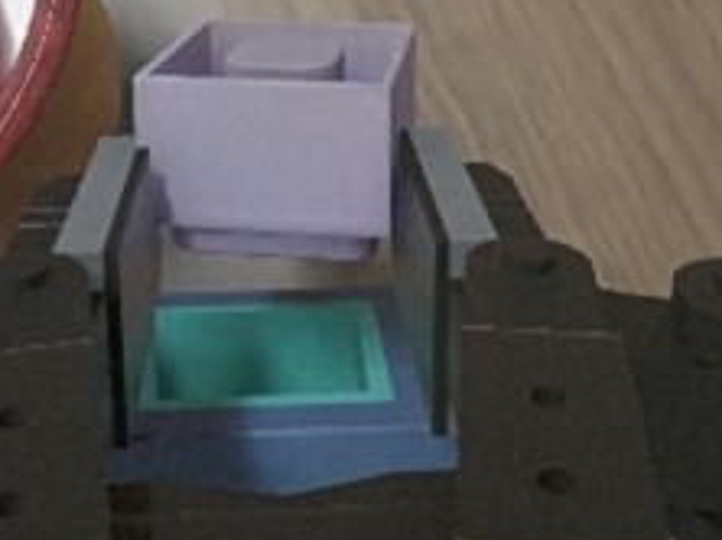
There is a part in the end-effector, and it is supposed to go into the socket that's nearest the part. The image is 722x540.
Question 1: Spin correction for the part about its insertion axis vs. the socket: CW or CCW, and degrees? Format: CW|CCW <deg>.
CCW 12
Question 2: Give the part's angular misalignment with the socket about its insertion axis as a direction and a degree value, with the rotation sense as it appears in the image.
clockwise 12 deg
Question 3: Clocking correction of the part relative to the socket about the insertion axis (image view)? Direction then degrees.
CCW 12 deg
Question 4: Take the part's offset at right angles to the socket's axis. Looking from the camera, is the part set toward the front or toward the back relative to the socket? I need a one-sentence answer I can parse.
It is set toward the front.
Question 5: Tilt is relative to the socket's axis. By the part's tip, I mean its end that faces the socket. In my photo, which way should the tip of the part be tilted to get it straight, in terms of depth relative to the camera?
Toward the camera
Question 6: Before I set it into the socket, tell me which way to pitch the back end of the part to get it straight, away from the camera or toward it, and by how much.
Away from the camera by 8°
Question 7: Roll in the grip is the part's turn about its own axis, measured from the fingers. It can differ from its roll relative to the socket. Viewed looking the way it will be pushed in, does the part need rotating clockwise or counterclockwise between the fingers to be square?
counterclockwise
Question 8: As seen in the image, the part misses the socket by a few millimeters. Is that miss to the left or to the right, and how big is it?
To the right, 5.8 mm
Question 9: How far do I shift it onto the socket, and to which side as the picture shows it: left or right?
5.8 mm to the left
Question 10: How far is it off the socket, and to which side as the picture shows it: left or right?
5.8 mm to the right
